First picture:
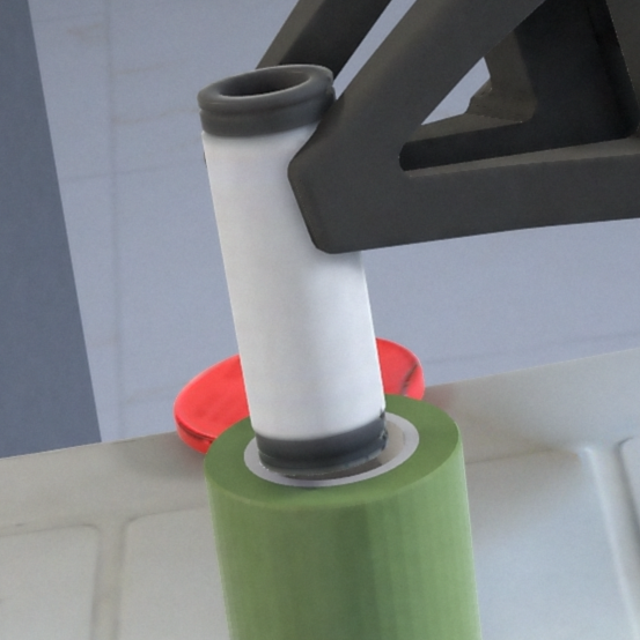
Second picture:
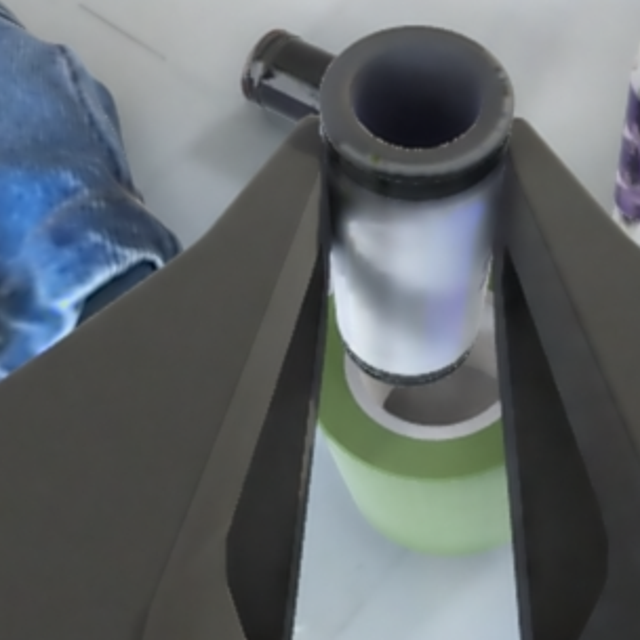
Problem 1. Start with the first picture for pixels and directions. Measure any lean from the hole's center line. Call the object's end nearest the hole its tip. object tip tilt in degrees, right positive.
2

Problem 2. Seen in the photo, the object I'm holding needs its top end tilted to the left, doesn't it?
No

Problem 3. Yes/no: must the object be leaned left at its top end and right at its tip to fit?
no

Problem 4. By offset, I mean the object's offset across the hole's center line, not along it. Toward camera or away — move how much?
5.5 mm away from the camera.

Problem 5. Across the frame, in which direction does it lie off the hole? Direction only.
left

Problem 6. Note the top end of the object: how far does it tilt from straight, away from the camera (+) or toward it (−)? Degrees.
5°

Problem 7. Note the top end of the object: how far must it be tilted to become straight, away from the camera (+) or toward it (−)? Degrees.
-5°
